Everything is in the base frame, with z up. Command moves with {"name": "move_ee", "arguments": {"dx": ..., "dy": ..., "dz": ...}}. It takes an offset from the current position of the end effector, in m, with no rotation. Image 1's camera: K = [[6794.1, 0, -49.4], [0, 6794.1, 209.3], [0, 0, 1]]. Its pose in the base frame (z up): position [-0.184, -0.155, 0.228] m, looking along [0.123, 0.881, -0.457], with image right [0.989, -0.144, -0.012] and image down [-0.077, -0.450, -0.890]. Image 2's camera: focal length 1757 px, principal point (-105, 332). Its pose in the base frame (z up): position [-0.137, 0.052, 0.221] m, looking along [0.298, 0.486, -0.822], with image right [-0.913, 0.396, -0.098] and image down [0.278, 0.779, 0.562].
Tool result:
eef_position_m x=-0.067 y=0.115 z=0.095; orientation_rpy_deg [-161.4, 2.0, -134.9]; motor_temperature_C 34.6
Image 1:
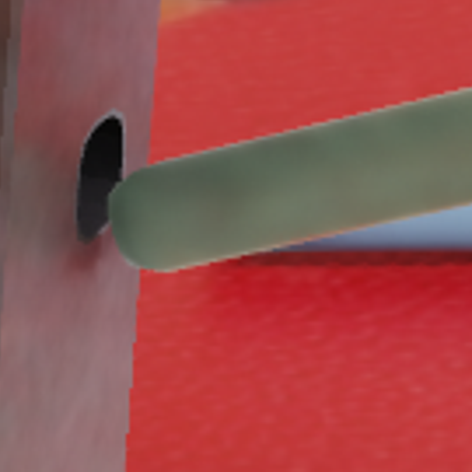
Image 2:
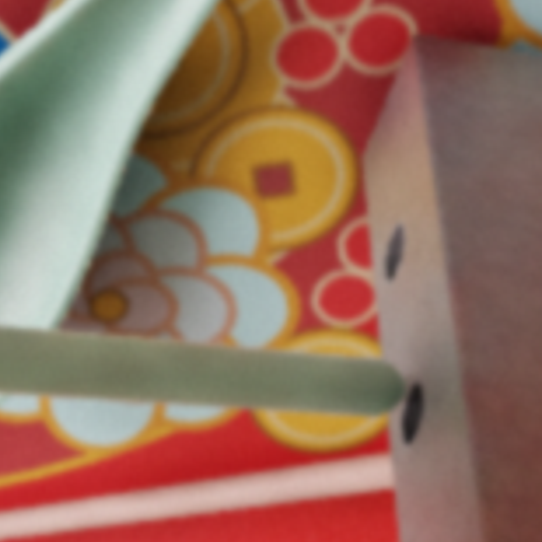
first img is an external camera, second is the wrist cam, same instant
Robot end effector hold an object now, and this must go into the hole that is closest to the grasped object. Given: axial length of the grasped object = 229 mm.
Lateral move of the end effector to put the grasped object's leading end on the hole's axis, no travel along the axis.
{"name": "move_ee", "arguments": {"dx": 0.001, "dy": 0.002, "dz": 0.002}}
